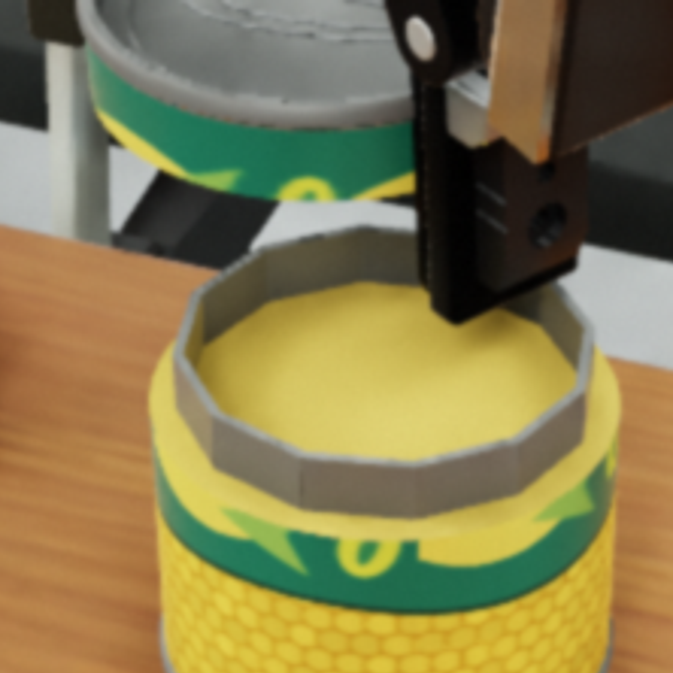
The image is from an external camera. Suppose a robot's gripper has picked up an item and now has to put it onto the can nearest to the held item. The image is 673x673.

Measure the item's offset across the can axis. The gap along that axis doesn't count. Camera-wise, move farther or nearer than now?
Nearer
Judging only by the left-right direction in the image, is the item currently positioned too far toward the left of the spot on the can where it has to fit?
Yes
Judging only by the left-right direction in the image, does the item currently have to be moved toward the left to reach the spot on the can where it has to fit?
No
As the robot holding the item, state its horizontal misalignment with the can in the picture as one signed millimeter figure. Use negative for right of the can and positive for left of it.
+7.6 mm
